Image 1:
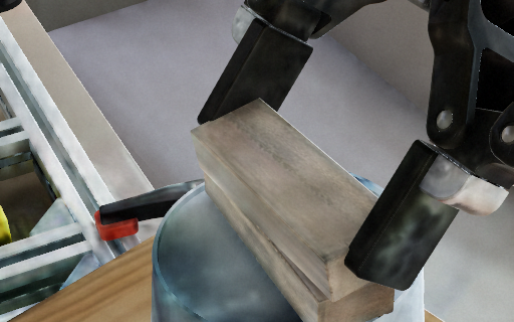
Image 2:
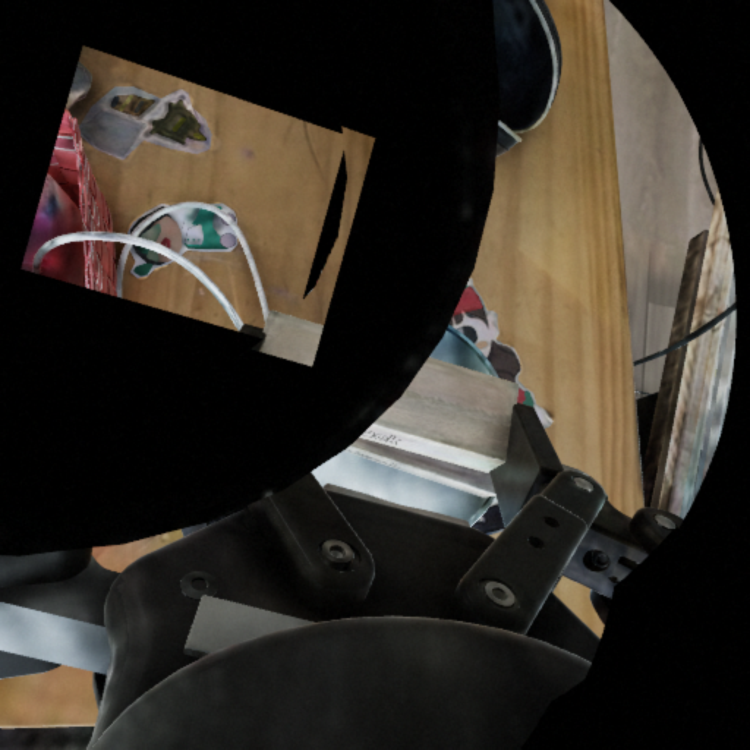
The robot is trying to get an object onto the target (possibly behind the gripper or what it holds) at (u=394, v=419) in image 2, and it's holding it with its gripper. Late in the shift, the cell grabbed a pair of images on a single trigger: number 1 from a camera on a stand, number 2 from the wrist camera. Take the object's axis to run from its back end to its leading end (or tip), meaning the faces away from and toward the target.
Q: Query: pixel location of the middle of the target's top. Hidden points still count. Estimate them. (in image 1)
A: (292, 210)

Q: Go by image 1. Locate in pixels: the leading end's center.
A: (296, 210)

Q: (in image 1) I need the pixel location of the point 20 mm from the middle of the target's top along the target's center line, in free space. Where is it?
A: (292, 155)

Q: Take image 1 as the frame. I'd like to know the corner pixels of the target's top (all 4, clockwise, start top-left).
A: (200, 154), (271, 132), (398, 274), (317, 304)

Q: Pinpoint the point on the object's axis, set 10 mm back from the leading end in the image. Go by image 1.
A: (291, 183)

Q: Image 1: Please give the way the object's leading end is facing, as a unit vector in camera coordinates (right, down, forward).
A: [0.18, 0.78, 0.61]

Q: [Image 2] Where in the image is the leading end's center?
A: (377, 402)

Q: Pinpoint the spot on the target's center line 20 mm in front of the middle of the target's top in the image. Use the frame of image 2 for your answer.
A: (405, 408)

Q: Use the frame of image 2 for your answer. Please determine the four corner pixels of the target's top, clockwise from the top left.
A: (289, 341), (519, 420), (499, 497), (261, 418)

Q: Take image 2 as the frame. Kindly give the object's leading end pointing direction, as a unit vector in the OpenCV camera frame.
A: [-0.22, 0.34, 0.91]

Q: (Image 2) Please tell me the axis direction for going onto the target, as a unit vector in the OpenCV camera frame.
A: [-0.14, 0.22, 0.97]

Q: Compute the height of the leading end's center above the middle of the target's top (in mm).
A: 5.7 mm

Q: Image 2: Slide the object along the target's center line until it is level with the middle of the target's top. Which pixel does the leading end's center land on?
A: (375, 405)

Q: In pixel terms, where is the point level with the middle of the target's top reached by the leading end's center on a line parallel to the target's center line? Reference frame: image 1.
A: (296, 225)

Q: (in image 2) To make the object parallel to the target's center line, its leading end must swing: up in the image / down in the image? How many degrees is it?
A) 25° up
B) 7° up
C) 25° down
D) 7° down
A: B

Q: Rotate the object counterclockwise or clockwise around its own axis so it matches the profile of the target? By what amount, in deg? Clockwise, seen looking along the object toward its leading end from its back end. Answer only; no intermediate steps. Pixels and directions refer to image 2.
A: clockwise, 4°

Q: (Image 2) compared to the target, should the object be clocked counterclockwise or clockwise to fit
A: clockwise

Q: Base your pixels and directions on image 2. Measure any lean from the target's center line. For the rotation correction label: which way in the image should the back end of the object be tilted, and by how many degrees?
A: Left, 5°

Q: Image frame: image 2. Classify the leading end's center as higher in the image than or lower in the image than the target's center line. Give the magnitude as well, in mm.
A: higher, 4.2 mm

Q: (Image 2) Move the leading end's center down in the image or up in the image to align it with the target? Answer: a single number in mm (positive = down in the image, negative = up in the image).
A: 4.2

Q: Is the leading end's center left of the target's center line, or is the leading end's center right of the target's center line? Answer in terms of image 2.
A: left

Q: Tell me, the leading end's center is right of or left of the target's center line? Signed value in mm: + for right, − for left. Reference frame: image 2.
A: -5.8
